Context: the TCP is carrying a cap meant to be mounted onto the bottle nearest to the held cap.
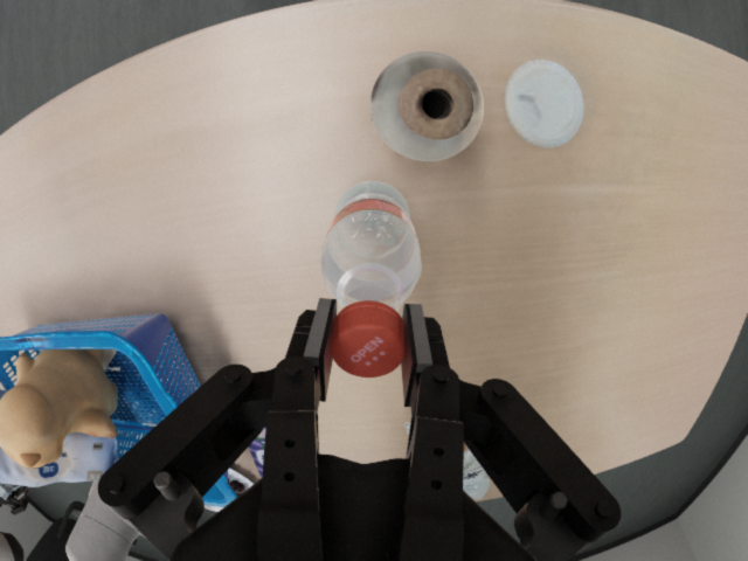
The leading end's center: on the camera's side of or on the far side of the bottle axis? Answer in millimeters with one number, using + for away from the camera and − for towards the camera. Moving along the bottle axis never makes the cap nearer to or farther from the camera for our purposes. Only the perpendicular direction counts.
2
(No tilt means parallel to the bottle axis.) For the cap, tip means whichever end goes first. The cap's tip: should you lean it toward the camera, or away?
away
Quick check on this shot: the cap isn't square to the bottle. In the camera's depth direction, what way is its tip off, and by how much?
Toward the camera, 5.9°
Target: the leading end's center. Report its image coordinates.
(368, 329)
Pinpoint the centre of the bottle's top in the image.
(370, 295)
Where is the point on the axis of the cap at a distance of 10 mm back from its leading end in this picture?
(368, 345)
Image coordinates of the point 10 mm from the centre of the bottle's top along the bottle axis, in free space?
(369, 305)
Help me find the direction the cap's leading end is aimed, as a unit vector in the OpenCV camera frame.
[0.02, -0.53, 0.85]
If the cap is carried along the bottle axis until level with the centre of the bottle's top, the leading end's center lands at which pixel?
(369, 298)
